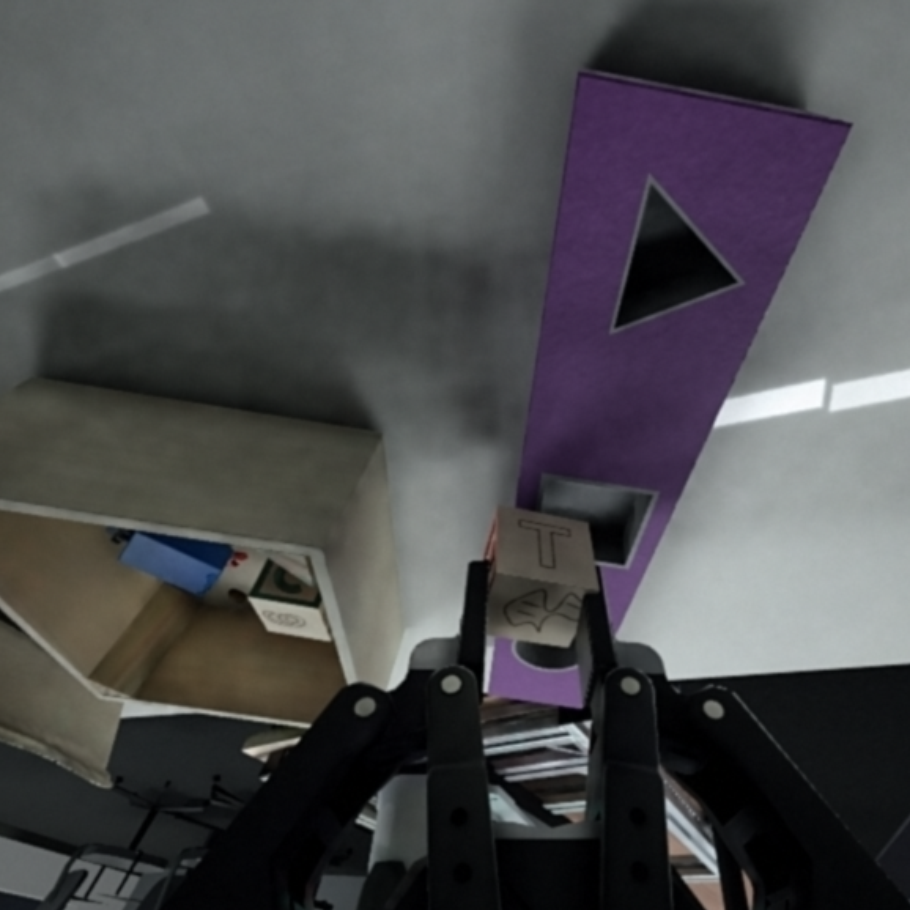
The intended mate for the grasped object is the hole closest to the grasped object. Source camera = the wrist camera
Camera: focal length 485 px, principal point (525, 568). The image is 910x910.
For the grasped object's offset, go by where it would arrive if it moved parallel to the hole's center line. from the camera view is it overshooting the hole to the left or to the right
to the left
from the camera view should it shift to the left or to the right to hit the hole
to the right
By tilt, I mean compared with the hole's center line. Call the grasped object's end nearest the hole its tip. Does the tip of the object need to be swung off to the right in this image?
Yes.
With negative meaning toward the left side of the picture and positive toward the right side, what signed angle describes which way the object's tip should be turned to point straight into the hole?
+6°
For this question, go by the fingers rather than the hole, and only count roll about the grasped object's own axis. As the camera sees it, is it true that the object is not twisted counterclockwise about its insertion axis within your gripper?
Yes
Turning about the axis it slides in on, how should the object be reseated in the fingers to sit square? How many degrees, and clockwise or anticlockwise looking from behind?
12 degrees anticlockwise
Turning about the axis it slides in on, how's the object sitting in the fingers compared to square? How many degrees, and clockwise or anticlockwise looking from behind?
12 degrees clockwise
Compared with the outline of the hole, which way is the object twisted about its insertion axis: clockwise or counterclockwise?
It's twisted clockwise.
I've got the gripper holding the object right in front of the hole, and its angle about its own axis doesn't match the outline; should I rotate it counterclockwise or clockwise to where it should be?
Rotate it 8° counterclockwise.
